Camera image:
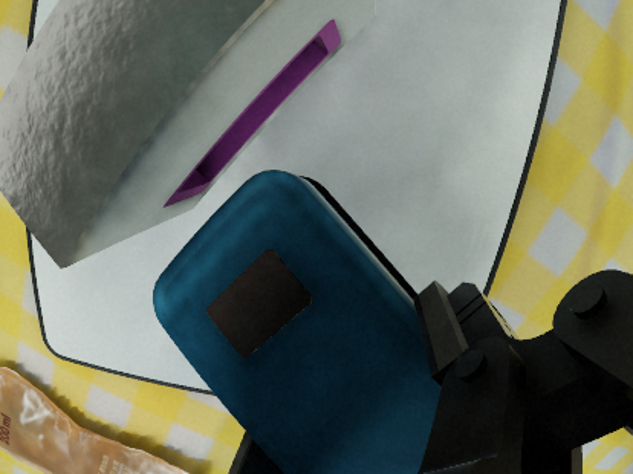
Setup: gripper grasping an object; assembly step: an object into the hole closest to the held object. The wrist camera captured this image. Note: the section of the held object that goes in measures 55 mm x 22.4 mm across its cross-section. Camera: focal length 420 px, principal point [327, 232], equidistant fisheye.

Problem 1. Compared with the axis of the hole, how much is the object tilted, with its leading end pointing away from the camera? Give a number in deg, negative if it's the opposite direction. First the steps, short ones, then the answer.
If it were straight, the object would be seen about 84° from end-on
It's seen about 72° from end-on
Its tail end leans 84 - 72 = 12° towards the camera, so its leading end points away from the camera
Answer: 12
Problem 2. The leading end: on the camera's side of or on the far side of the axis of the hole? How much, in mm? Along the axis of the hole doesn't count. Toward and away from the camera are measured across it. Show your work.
Leading end at [218, 227], hole at [254, 117]
Gap along the axis ≈ 14.8 mm
Pushed straight in, it lands at [181, 189]
Its miss has a component of 1.5 px towards the camera
Scale that way ≈ 0.85 px/mm
Offset = 1.5 / 0.85 = 1.8 mm
Answer: camera's side, 1.8 mm
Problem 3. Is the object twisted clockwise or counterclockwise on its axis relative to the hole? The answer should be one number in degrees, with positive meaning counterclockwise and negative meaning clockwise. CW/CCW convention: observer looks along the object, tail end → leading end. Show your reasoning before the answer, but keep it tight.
Across its leading end, its midline runs from [172, 277] to [273, 170]
Matched to the hole, that would run from [173, 277] to [272, 170]
So it's rolled about 0°
Answer: 0
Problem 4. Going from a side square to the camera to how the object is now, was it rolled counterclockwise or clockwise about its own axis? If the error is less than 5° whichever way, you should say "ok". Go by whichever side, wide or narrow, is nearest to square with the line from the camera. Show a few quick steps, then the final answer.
Across its leading end, its midline runs from [172, 277] to [273, 170]
Square to the camera, that would run from [157, 277] to [281, 178]
So it's rolled about 25° counterclockwise
Answer: counterclockwise
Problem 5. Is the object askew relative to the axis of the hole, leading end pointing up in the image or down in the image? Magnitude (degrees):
up, 5°
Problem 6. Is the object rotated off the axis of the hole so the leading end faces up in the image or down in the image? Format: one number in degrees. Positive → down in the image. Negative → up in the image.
-5
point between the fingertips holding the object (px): [359, 390]
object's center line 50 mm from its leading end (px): [339, 373]
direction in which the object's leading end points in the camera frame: [-0.65, -0.75, 0.14]
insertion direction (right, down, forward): [-0.71, -0.70, -0.08]
